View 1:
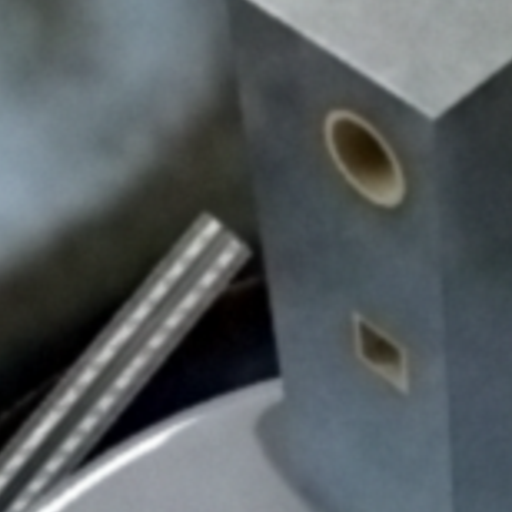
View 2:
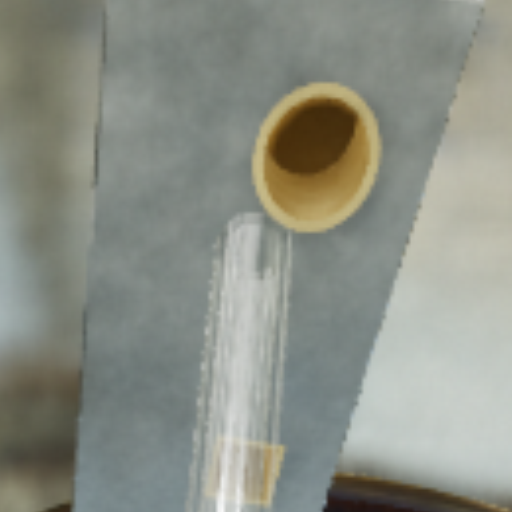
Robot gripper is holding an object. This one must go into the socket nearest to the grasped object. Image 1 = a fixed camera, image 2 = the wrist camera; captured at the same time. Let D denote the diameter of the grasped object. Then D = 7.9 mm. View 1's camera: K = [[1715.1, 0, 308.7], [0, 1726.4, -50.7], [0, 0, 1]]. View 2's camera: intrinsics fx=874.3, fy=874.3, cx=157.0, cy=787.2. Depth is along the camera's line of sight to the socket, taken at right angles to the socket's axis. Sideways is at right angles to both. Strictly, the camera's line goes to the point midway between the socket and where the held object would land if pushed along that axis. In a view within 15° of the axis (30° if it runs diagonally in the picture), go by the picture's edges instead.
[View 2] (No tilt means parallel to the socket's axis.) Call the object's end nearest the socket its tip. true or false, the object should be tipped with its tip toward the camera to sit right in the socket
false
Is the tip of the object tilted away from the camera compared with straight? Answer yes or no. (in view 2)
no
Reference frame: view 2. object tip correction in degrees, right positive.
-7
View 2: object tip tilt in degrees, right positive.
7
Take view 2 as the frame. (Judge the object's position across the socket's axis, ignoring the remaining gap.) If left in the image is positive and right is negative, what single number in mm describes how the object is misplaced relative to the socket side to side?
+7.2 mm
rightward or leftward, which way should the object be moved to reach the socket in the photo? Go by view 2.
rightward
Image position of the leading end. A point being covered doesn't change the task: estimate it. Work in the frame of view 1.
(228, 231)
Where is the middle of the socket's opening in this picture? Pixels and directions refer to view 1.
(363, 158)
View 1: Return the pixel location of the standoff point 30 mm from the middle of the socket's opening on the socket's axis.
(184, 295)
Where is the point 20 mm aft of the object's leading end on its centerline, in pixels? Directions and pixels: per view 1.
(122, 358)
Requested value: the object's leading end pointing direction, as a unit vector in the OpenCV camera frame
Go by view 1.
[0.64, -0.73, 0.23]
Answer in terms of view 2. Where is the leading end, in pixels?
(254, 246)
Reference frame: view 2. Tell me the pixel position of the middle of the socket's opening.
(315, 161)
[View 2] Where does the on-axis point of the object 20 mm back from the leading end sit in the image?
(239, 403)
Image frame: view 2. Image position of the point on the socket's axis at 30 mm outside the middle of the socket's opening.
(331, 263)
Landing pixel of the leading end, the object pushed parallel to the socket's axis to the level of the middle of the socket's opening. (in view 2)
(253, 188)
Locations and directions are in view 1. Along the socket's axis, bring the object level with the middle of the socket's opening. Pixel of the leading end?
(331, 154)
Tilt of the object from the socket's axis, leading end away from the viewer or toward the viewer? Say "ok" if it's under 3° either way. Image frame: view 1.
Toward
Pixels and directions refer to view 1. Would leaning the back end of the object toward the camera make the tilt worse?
No
